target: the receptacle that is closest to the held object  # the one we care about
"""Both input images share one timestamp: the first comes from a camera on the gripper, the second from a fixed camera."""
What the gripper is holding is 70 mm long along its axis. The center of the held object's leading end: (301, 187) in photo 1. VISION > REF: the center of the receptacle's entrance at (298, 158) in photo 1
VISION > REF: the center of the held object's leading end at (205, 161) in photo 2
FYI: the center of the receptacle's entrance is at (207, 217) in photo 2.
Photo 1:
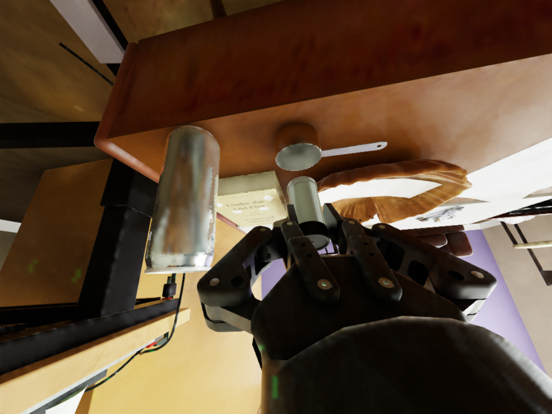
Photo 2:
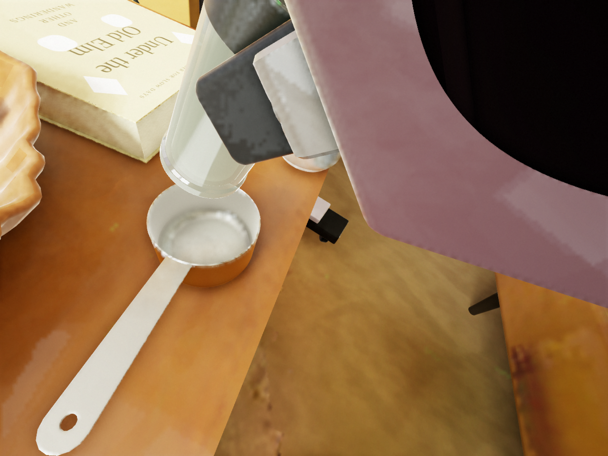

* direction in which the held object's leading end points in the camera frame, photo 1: [-0.03, -0.76, 0.65]
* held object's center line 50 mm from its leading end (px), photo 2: (258, 58)
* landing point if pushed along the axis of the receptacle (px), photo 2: (206, 217)
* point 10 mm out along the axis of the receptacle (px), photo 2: (206, 205)
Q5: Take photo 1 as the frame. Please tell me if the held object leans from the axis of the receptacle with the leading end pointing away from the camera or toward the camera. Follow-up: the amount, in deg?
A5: away, 20°
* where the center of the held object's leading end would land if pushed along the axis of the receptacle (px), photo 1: (298, 158)
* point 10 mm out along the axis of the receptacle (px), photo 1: (299, 165)
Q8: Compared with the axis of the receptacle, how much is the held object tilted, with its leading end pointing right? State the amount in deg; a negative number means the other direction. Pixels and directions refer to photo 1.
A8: -2
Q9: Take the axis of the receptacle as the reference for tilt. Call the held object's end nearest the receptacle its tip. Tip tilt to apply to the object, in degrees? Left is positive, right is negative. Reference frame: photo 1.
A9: -2°
